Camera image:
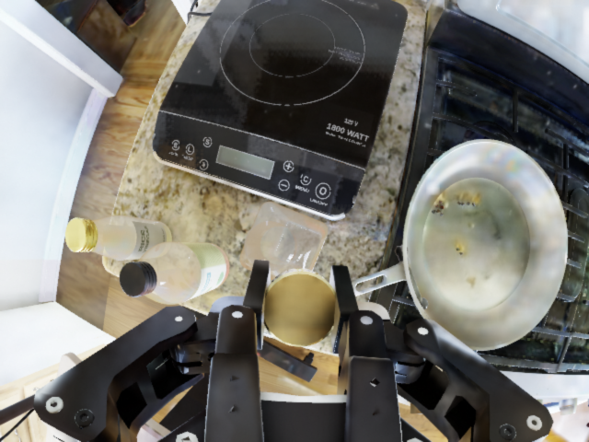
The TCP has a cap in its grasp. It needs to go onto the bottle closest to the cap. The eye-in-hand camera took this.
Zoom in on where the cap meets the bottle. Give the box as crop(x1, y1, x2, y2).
crop(170, 160, 420, 410)
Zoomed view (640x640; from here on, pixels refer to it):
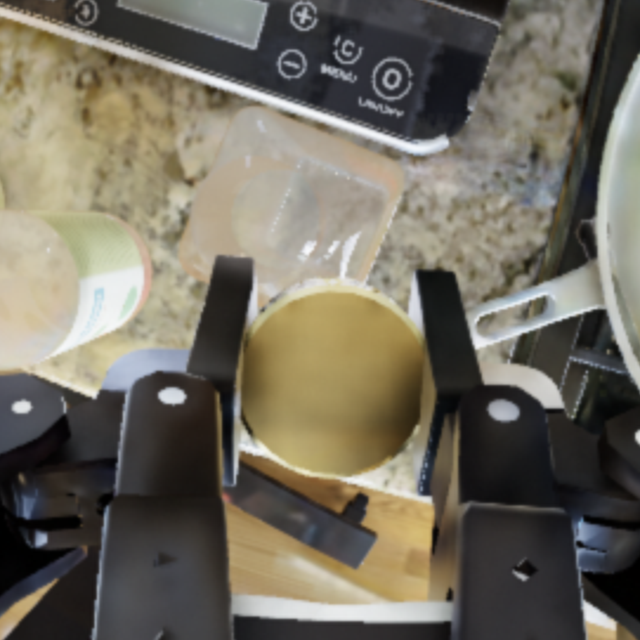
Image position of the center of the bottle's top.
(253, 219)
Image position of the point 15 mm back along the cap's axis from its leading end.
(333, 383)
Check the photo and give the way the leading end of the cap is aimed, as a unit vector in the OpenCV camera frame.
[-0.01, 0.08, 1.00]
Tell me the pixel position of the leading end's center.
(331, 365)
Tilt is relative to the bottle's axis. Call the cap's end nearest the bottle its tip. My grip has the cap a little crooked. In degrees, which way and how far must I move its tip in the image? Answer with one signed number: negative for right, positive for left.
-4.6°
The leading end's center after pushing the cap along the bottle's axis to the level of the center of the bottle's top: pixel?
(334, 351)
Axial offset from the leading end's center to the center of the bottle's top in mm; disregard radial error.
Hard to tell from nearly end-on: probably 4 to 19 mm. A look from the side would help.
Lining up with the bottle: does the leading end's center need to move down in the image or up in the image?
Up
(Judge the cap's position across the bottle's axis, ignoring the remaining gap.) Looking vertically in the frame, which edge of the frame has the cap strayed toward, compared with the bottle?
The bottom edge
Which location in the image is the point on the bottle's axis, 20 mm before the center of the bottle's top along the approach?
(234, 220)
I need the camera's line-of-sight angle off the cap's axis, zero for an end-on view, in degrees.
11.0 deg
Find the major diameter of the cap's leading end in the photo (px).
178 px
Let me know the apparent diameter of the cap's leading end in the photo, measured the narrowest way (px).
172 px
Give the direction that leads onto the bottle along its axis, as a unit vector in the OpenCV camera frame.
[0.07, 0.08, 0.99]
